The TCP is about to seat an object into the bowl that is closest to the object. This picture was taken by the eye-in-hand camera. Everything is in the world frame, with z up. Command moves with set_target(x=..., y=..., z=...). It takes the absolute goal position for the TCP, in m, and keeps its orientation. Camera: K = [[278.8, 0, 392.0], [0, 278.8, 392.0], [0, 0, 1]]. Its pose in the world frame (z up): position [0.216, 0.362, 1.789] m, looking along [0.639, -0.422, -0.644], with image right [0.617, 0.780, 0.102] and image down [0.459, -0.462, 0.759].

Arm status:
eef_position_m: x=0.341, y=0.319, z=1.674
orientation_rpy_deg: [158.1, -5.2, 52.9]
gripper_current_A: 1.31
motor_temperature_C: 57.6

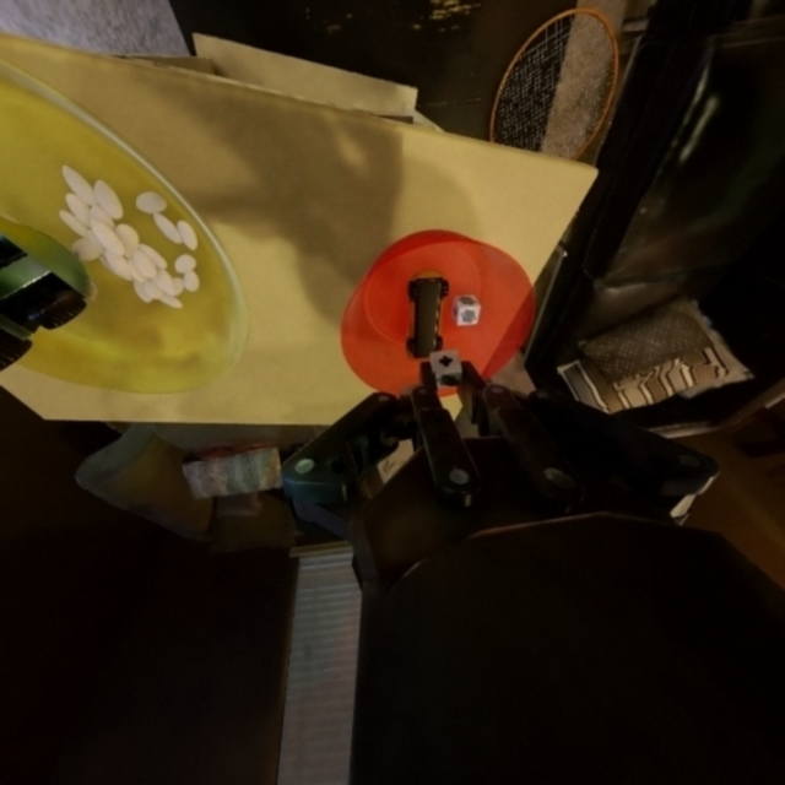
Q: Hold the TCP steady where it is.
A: set_target(x=0.341, y=0.319, z=1.674)
